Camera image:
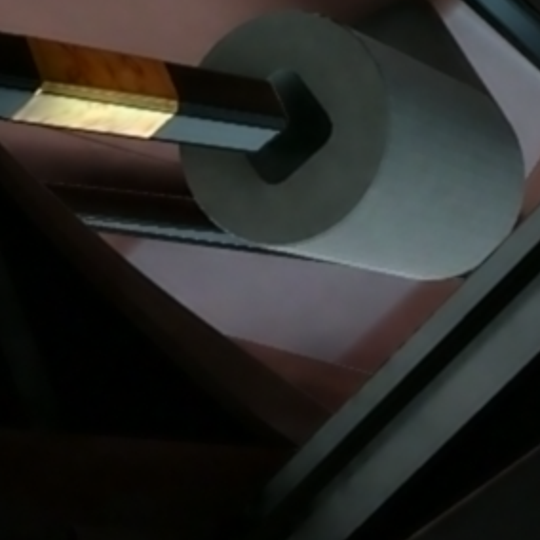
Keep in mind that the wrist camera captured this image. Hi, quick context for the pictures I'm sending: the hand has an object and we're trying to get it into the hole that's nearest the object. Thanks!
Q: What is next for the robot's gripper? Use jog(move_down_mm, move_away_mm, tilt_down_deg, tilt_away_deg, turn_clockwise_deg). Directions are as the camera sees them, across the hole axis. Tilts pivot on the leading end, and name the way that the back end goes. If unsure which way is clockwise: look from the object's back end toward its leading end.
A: jog(0.3, 3.1, -7, -12, -9)
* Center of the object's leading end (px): (262,117)
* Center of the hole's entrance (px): (279,125)
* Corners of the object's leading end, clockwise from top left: (231,109), (270,74), (294,125), (253,159)
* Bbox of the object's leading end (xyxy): [231, 74, 294, 159]
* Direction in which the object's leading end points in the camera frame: [0.72, 0.19, 0.67]
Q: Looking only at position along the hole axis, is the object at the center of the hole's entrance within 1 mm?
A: No
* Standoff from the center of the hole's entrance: 10.0 mm
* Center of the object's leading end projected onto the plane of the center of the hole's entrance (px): (301,130)
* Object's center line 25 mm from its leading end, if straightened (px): (147,77)
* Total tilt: 14°
